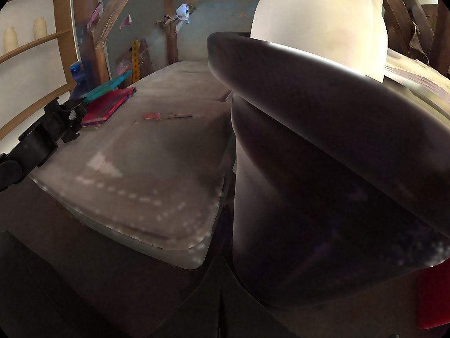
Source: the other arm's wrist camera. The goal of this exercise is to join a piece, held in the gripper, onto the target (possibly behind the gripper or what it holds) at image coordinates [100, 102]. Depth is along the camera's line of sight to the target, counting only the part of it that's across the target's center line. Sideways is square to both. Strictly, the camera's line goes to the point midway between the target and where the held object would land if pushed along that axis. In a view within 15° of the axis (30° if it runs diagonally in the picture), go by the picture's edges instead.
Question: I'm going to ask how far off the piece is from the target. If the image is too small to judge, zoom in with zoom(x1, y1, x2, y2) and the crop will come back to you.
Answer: zoom(50, 60, 170, 180)
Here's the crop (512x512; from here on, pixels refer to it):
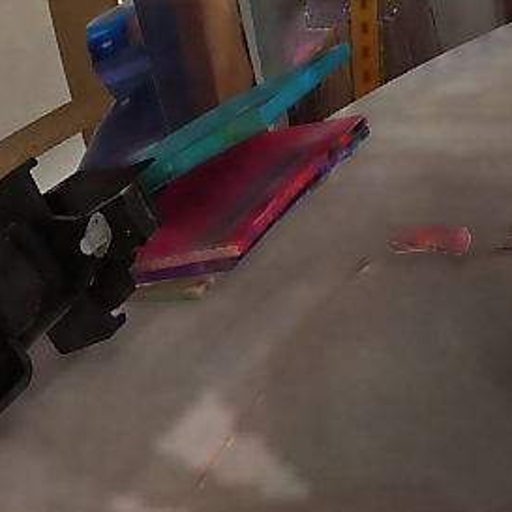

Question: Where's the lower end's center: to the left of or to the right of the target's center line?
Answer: Right

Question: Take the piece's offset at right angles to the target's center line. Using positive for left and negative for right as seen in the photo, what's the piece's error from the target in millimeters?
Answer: -4 mm

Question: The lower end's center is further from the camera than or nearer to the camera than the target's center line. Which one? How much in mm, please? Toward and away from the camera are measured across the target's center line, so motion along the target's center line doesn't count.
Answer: Can't tell exactly from this view: somewhere between 20 mm nearer and 1 mm nearer. A closer look or another angle would help.

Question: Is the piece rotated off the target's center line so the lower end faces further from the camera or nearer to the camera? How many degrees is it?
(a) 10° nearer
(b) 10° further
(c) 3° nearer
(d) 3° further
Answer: a

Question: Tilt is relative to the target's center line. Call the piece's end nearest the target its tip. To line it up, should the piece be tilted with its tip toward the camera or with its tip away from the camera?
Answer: Tilt it 10° with its tip away from the camera.

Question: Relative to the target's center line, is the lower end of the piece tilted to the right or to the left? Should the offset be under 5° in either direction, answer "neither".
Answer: Right

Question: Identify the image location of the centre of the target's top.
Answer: (215, 183)

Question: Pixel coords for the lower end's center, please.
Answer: (210, 140)

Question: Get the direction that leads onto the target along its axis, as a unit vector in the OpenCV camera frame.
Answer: [-0.04, 0.73, 0.69]

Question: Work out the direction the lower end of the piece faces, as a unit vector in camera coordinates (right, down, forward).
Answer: [0.22, 0.72, 0.66]

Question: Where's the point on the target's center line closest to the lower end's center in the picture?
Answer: (204, 139)

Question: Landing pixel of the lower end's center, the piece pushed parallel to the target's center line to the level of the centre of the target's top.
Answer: (221, 184)
